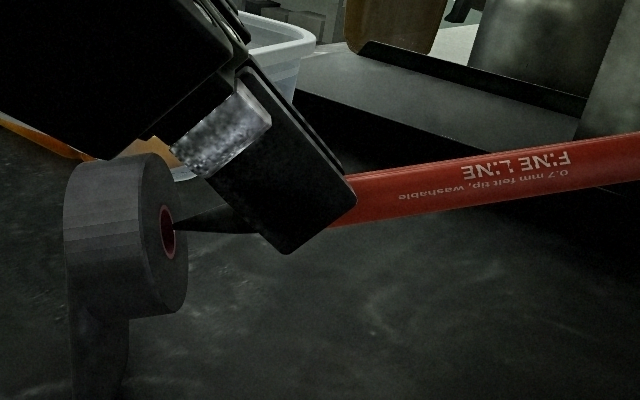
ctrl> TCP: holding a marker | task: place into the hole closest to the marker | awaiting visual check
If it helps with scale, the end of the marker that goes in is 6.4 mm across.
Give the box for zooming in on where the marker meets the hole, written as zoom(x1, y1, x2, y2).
zoom(120, 150, 240, 270)
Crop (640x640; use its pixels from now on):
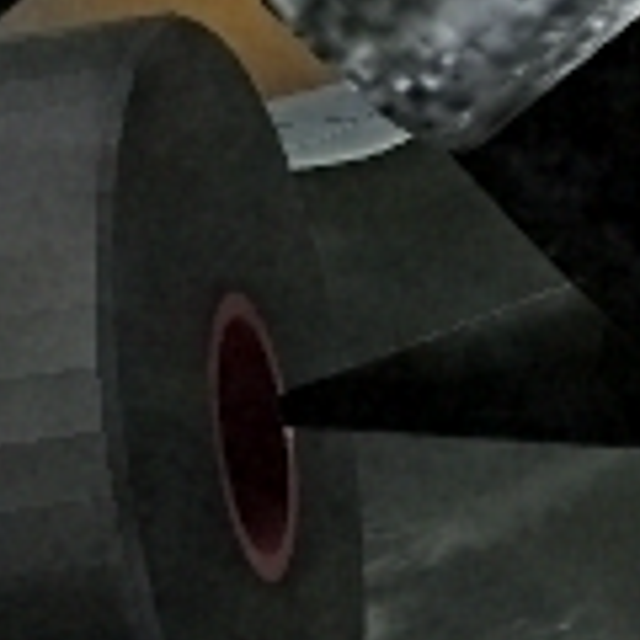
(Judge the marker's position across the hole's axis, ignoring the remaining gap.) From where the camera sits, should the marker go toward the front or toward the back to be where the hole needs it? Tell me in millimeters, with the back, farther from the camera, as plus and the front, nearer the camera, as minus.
+3.3 mm
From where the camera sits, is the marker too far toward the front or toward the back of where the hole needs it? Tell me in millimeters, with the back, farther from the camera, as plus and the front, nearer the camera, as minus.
-3.3 mm
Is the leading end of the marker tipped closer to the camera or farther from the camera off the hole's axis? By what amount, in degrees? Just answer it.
closer, 3 degrees
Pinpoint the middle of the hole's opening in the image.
(254, 436)
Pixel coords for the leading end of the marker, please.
(277, 411)
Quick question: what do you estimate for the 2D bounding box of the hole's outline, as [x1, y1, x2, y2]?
[217, 316, 289, 557]
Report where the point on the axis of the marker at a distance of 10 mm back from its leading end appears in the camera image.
(503, 376)
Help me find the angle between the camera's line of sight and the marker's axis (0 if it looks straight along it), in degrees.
79 degrees
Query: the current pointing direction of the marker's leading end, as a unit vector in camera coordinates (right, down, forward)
[-0.99, 0.15, -0.07]
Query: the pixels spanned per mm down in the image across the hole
22.1
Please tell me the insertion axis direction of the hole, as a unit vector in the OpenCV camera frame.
[-0.99, 0.14, -0.02]
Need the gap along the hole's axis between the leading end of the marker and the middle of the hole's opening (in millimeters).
2.0 mm
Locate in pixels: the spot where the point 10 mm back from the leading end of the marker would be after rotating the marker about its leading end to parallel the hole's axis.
(501, 378)
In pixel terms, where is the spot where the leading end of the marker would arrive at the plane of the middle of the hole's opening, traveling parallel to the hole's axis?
(232, 417)
